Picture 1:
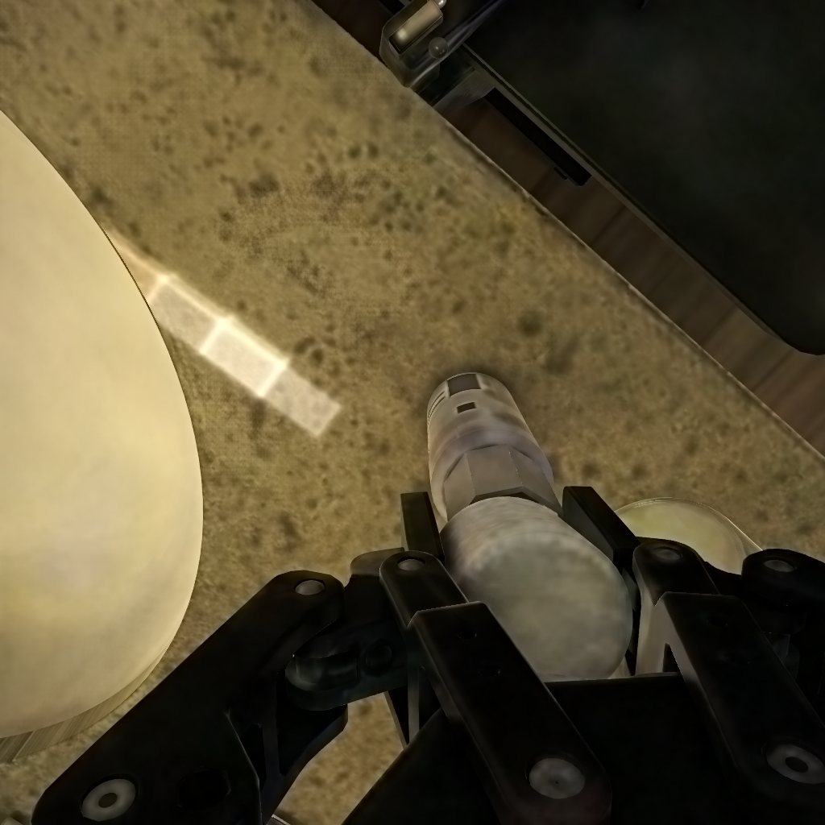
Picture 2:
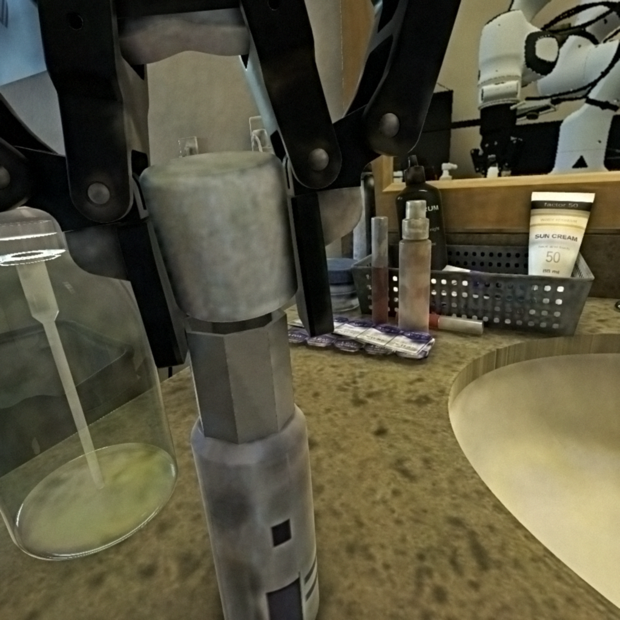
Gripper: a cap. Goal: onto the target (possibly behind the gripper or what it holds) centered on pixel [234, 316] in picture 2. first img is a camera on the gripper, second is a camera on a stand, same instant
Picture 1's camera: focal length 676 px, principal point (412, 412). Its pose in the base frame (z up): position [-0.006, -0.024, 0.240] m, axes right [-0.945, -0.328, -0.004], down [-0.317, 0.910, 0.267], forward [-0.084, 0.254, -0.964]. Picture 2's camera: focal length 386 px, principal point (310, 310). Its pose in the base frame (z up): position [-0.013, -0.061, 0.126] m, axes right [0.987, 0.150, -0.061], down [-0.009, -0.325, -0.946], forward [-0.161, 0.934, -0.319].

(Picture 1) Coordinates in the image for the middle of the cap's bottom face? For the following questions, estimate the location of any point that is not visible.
(503, 566)
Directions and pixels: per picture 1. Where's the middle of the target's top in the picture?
(509, 542)
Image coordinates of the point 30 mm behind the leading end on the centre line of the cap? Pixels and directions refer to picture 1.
(532, 610)
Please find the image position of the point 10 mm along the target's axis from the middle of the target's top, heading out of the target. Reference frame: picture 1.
(515, 562)
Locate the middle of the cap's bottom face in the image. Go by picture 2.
(239, 292)
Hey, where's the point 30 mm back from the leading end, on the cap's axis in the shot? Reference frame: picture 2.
(218, 188)
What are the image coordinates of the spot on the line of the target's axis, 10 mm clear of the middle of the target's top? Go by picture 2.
(229, 283)
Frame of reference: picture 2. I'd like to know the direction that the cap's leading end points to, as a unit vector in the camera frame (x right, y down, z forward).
[0.08, 0.85, 0.52]
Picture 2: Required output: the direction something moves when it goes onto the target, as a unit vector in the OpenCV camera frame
[0.06, 0.95, 0.32]
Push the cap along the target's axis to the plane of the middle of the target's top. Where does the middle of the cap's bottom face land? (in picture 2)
(241, 312)
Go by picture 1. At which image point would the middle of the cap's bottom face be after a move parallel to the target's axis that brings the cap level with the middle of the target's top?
(500, 554)
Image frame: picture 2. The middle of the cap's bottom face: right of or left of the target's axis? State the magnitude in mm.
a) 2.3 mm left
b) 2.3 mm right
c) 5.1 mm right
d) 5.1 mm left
b
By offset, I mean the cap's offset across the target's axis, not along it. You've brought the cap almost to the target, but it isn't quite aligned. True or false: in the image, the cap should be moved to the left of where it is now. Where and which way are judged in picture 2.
True
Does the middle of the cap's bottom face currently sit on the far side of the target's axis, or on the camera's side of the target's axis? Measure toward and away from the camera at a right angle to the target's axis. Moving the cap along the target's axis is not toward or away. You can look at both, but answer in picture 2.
far side
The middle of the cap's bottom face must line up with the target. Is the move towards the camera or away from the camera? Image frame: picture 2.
towards
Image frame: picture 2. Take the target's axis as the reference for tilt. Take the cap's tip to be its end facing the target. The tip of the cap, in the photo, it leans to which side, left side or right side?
right
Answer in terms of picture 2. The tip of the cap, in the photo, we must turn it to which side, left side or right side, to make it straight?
left
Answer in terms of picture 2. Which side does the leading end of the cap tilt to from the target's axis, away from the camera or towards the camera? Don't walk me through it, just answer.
away
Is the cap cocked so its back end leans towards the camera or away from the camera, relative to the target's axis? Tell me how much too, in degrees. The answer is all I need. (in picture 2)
towards, 12°
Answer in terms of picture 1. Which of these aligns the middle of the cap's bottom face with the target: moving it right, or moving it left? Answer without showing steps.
right
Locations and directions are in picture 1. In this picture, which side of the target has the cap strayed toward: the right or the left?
It has strayed toward the left.
